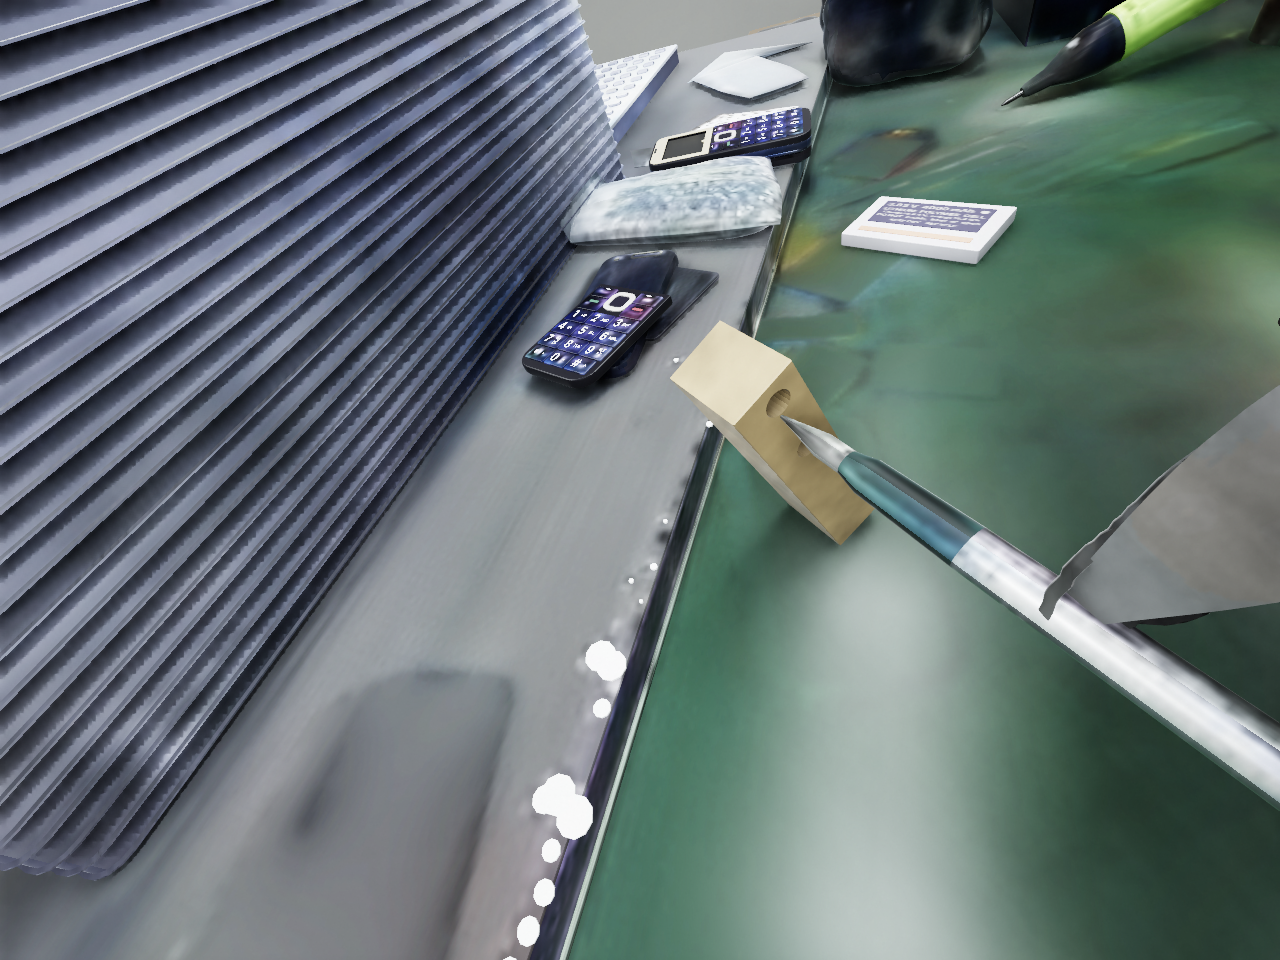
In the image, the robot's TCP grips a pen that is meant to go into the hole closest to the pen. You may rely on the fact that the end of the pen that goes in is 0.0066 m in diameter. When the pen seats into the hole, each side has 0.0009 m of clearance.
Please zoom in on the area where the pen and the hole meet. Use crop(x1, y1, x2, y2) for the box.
crop(730, 330, 870, 470)
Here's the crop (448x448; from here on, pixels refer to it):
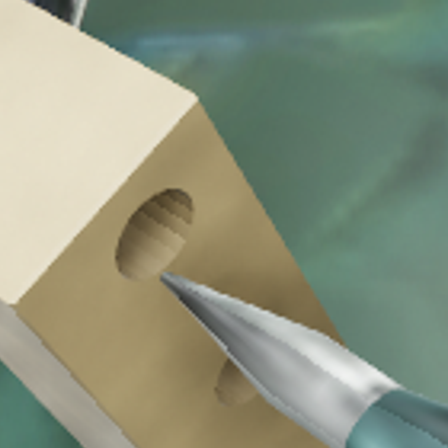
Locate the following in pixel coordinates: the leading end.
[164, 275]
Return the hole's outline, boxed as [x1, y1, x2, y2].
[116, 188, 193, 280]
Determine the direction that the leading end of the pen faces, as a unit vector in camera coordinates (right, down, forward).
[-0.56, -0.58, 0.60]
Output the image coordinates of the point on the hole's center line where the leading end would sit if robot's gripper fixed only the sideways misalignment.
[171, 245]
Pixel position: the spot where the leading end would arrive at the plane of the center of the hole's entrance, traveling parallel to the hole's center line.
[148, 265]
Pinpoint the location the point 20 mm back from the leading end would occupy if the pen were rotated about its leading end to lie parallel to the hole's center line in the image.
[346, 396]
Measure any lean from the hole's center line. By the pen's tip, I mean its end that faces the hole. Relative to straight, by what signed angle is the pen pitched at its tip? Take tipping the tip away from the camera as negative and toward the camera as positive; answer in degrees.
+4.8°
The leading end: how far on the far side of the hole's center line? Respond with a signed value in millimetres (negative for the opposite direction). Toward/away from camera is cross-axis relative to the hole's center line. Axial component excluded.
1.7
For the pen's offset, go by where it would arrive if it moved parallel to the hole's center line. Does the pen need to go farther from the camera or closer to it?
Closer to the camera, by 1.7 mm.
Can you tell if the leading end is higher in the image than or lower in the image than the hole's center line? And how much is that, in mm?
Lower, 2.3 mm
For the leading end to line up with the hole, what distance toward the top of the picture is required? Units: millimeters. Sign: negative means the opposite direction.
2.3
